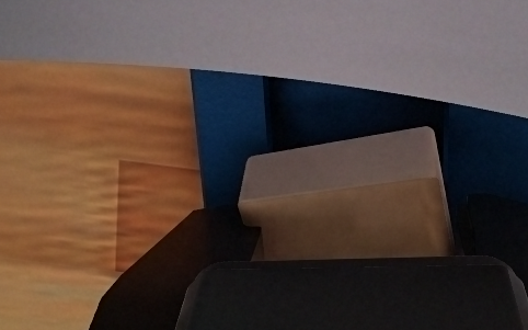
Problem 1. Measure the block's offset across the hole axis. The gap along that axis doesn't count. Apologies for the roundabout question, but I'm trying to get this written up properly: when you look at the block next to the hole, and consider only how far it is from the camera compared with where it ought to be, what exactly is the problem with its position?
It's too far from the camera

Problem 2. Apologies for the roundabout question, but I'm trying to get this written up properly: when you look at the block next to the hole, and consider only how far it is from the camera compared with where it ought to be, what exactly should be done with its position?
Move it closer to the camera

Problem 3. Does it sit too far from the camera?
Yes.

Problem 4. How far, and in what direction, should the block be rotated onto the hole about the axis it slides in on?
10 degrees clockwise

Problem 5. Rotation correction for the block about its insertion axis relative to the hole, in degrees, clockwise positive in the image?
+10

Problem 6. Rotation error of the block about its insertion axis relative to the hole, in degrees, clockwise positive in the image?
-10

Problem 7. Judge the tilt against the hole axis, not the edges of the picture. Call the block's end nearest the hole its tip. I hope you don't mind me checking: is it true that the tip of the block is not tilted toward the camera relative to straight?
No

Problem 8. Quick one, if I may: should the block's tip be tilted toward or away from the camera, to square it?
Away
